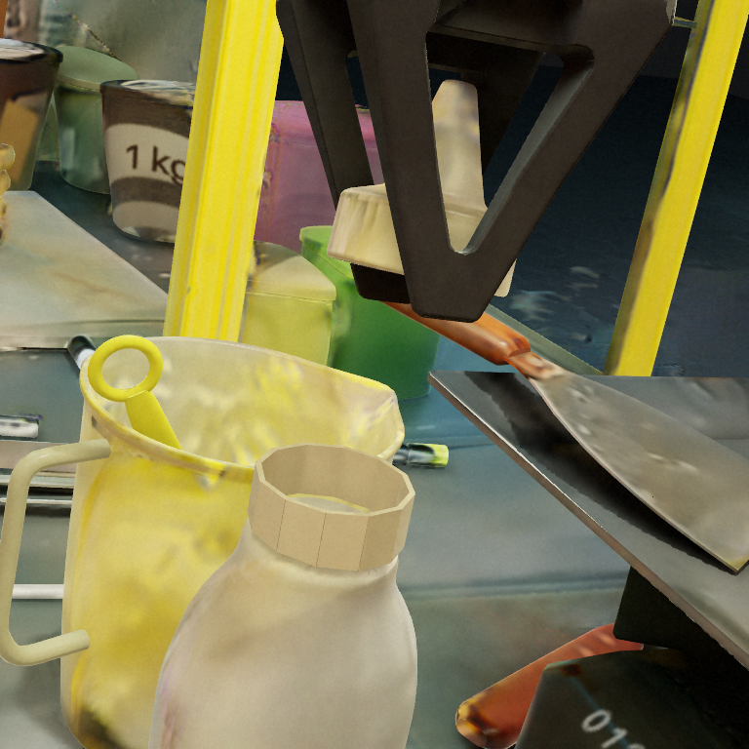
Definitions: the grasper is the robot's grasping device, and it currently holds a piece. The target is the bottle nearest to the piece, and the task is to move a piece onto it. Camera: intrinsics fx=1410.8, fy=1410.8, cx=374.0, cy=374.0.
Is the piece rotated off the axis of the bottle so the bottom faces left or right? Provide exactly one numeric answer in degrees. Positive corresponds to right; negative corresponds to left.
0
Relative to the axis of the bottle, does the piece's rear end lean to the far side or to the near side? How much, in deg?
17 degrees to the far side
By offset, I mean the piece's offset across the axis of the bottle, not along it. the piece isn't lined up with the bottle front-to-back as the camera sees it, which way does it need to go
forward, toward the camera
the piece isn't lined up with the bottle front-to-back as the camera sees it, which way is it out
back, away from the camera
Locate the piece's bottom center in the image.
[416, 280]
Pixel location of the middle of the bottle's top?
[335, 477]
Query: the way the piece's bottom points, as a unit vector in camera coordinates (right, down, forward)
[-0.19, 0.98, 0.07]
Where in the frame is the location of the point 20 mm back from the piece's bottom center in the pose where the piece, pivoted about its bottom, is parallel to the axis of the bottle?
[432, 196]
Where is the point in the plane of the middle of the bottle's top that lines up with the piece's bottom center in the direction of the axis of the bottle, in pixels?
[377, 476]
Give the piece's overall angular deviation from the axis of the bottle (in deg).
17
